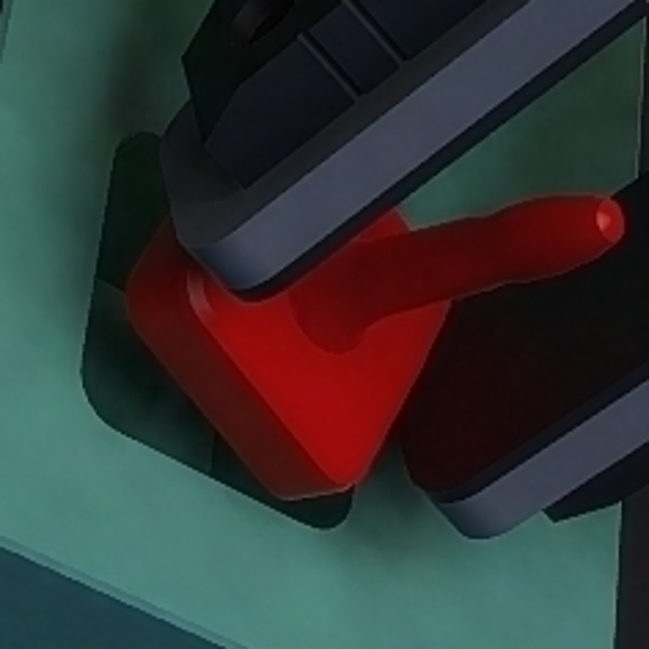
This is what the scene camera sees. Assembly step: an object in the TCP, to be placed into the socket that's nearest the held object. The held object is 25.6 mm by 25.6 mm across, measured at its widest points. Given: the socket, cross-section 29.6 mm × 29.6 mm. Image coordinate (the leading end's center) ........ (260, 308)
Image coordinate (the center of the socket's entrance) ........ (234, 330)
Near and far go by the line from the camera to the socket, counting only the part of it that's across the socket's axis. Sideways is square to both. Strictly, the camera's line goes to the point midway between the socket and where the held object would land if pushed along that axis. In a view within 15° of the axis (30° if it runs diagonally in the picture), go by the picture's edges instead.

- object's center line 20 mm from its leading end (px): (443, 262)
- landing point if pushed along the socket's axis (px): (227, 327)
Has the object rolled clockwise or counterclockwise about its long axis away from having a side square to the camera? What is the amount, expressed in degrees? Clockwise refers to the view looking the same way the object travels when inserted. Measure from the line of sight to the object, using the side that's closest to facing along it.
35 deg counterclockwise
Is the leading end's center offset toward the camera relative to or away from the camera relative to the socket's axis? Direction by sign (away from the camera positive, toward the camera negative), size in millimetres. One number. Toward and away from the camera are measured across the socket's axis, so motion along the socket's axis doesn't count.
-0.5
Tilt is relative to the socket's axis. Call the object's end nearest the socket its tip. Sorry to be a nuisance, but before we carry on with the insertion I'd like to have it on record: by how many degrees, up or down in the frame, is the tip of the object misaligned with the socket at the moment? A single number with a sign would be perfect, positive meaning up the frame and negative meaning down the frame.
+12°
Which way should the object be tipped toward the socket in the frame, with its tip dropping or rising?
dropping
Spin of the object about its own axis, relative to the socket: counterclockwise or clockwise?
clockwise
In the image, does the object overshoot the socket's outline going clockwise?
Yes.
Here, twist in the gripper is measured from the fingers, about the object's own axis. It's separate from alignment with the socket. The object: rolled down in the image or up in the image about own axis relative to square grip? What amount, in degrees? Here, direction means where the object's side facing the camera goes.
7 deg up
